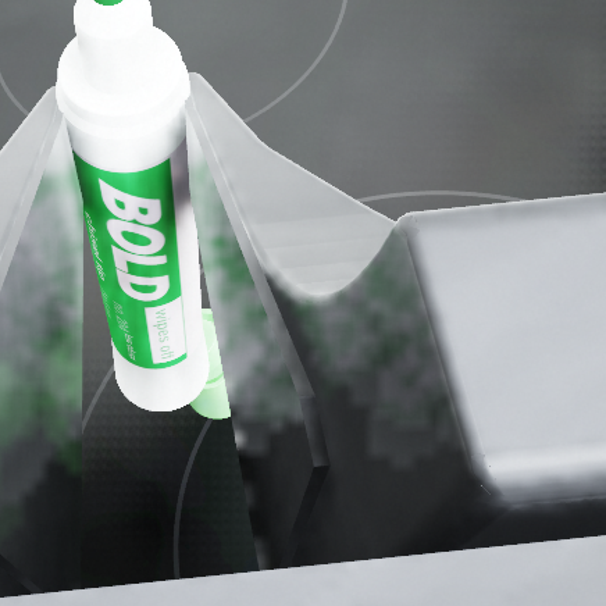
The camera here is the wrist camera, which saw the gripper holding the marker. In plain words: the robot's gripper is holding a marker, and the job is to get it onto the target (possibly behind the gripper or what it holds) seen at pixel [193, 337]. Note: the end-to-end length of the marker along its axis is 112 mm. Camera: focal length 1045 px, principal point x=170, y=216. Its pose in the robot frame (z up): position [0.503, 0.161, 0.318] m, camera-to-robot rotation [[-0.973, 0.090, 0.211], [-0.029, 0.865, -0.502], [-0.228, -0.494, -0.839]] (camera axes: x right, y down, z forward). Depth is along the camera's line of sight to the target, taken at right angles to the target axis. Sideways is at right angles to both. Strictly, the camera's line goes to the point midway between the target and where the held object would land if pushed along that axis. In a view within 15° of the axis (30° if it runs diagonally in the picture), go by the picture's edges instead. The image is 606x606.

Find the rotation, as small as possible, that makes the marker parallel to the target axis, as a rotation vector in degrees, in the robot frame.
[-2, 10, 0]
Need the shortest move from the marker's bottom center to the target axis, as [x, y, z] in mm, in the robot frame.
[-5.7, -7.7, 0.0]
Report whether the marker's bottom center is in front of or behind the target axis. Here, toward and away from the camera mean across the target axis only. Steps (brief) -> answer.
Bottom at x=162, y=367, target at x=193, y=337
Gap along the axis ≈ 3.4 mm
Pushed straight on, it lands at x=166, y=374
Its miss has a component of 17.3 px toward the viewer
Scale that way ≈ 4.39 px/mm
Offset = 17.3 / 4.39 = 3.9 mm
Answer: In front
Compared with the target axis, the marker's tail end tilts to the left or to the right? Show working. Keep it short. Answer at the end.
Bottom at x=162, y=367
50 mm back along its center line: x=144, y=241
If it were straight, that would be at x=89, y=252
The difference has a component of 53.0 px to the right
At about 6.18 px/mm, that's 53.0 / 6.18 = 8.6 mm
Its tail end leans asin(8.6 / 50) = 10° that way, so its bottom points to the left
Answer: Right
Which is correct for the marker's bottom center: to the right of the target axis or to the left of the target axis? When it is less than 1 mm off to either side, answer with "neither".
Left
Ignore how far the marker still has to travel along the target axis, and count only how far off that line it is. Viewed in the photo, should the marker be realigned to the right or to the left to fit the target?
Right
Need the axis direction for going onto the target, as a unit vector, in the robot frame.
[0.00, 0.00, -1.00]
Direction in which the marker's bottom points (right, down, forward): [0.05, 0.53, 0.85]
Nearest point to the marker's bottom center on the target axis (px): x=190, y=331
